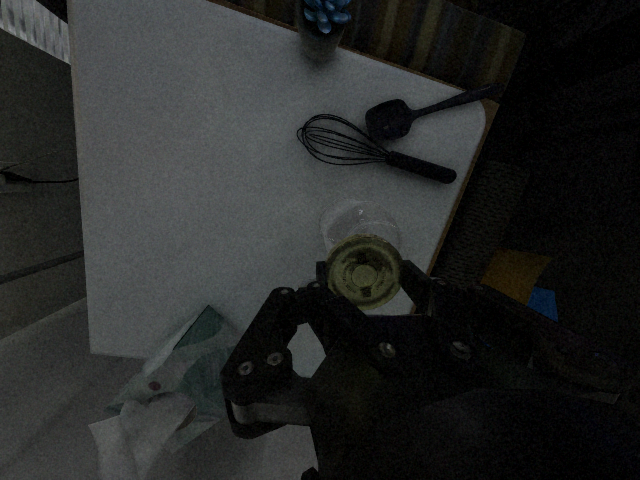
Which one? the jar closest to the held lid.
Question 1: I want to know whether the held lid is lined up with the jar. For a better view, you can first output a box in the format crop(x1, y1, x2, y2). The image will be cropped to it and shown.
crop(270, 150, 470, 350)
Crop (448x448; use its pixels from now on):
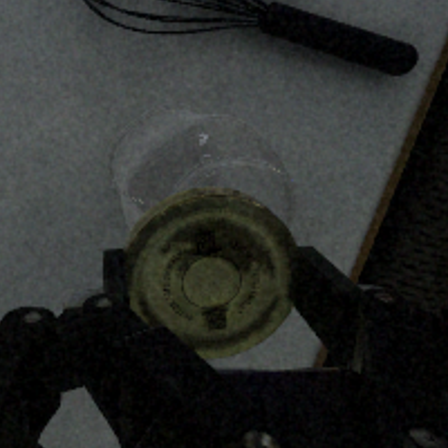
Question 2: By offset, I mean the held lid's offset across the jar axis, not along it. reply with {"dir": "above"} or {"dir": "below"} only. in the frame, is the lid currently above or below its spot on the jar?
{"dir": "below"}
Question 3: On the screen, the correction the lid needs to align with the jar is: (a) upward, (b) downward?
(a) upward
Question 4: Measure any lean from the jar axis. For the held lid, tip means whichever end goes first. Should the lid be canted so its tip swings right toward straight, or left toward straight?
Left
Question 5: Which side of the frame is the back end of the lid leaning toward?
Left
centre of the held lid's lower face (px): [204, 269]
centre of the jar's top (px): [240, 232]
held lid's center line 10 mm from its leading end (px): [210, 282]
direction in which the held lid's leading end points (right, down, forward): [-0.01, -0.29, 0.96]
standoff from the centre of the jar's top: 15.7 mm
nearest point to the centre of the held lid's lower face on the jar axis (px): [255, 246]
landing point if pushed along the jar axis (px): [193, 254]
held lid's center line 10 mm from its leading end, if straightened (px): [212, 281]
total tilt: 4°
